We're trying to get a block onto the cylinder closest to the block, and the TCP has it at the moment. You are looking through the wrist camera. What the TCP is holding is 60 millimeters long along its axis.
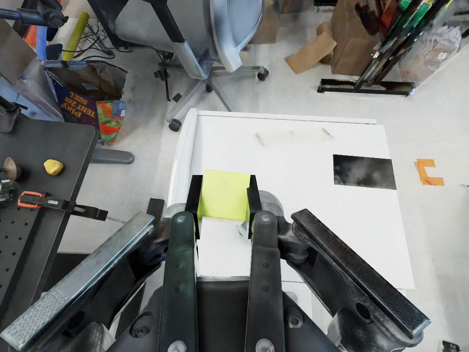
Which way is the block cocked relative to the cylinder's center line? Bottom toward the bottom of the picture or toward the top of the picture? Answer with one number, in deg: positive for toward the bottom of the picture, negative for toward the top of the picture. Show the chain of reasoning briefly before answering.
Bottom at [226, 206]
50 mm back along its center line: [225, 196]
If it were straight, that would be at [224, 189]
The difference has a component of 7.0 px toward the bottom of the picture
At about 1.46 px/mm, that's 7.0 / 1.46 = 4.8 mm
Its upper end leans asin(4.8 / 50) = 6° that way, so its bottom points toward the top of the picture
Answer: -6
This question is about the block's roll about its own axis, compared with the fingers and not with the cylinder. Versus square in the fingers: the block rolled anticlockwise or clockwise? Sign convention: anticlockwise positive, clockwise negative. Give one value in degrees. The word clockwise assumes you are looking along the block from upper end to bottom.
-7
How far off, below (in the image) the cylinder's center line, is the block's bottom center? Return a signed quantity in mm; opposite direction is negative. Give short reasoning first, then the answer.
Bottom at [226, 206], cylinder at [260, 213]
Gap along the axis ≈ 15.5 mm
Pushed straight on, it lands at [227, 209]
Its miss has a component of 3.8 px toward the top of the picture
Scale that way ≈ 1.07 px/mm
Offset = 3.8 / 1.07 = 3.6 mm
Answer: -3.6
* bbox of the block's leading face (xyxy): [207, 187, 244, 225]
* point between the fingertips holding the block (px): [224, 185]
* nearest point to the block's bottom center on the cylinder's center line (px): [262, 210]
